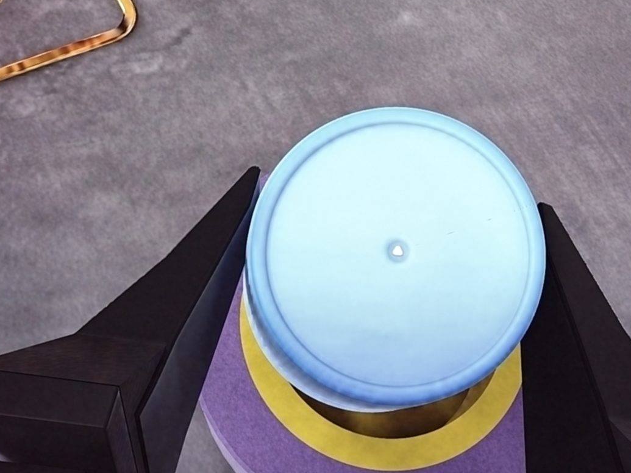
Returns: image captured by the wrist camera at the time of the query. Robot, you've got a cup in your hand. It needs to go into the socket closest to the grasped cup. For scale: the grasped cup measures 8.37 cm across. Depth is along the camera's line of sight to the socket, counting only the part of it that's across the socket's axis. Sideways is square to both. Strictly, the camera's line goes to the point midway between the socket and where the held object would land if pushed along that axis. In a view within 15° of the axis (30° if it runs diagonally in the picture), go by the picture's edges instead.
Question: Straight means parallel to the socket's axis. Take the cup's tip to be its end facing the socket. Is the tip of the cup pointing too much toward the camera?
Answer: No

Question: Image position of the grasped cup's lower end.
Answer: (372, 279)

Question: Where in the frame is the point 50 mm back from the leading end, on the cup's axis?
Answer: (380, 270)

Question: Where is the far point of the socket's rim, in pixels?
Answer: (436, 221)

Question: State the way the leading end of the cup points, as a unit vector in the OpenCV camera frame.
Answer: [-0.04, 0.16, 0.99]

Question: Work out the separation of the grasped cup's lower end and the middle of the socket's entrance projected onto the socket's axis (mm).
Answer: 25.1 mm

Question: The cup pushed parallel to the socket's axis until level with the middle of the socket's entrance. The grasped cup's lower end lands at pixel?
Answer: (362, 302)

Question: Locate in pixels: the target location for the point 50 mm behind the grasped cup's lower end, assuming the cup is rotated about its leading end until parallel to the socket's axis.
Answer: (399, 220)

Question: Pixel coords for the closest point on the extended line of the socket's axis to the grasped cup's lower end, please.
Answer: (401, 294)
